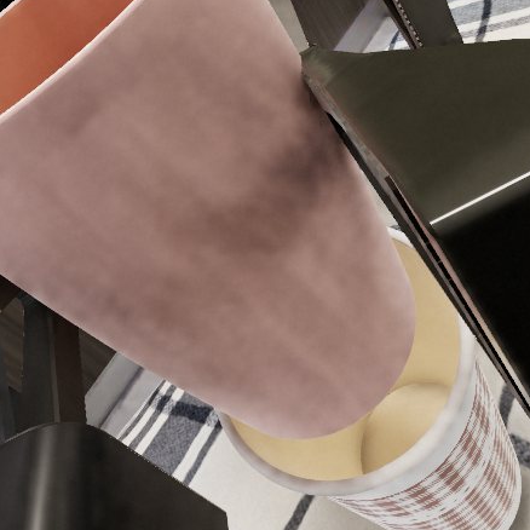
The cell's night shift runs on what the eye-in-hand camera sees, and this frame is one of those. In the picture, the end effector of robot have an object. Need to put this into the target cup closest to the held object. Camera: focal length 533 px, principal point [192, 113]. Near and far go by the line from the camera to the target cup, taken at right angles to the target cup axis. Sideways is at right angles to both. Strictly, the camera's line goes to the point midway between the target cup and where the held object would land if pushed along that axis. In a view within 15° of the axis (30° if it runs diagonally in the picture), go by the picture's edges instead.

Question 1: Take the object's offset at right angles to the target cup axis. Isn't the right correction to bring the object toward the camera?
Yes
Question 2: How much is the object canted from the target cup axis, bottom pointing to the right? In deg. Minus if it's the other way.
0
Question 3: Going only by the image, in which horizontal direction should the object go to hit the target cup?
Rightward
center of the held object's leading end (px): [307, 323]
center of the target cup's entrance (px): [323, 333]
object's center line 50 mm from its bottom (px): [207, 212]
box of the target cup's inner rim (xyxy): [216, 227, 459, 478]
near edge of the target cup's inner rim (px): [418, 441]
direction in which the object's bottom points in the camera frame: [0.56, 0.69, 0.47]
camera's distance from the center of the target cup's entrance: 15.9 cm
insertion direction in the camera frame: [0.55, 0.69, 0.47]
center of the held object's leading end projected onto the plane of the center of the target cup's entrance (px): [314, 330]
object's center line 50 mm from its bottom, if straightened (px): [209, 211]
